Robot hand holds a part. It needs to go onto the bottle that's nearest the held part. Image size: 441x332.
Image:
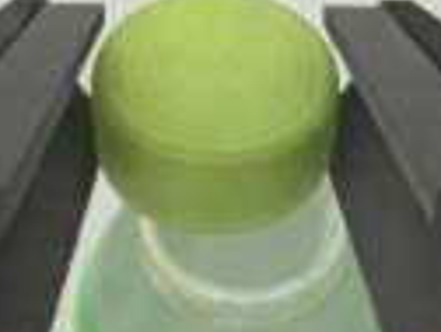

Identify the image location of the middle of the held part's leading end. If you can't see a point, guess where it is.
(214, 136)
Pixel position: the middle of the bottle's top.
(245, 164)
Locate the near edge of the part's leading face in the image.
(210, 235)
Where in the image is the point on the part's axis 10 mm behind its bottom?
(215, 82)
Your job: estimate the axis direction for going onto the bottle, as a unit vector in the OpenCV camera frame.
[0.00, 0.66, 0.75]
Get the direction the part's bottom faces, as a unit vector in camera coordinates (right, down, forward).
[0.00, 0.68, 0.73]
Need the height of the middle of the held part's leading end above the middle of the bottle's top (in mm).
8.8
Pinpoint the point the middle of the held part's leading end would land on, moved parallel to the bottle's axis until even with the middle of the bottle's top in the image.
(214, 176)
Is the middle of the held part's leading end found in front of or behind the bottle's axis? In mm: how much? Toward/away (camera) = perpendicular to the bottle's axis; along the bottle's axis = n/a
2.2 mm in front
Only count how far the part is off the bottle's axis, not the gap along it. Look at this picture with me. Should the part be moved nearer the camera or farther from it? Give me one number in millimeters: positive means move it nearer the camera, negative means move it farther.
-2.2 mm
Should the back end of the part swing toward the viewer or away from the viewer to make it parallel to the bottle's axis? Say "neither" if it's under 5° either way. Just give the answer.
neither
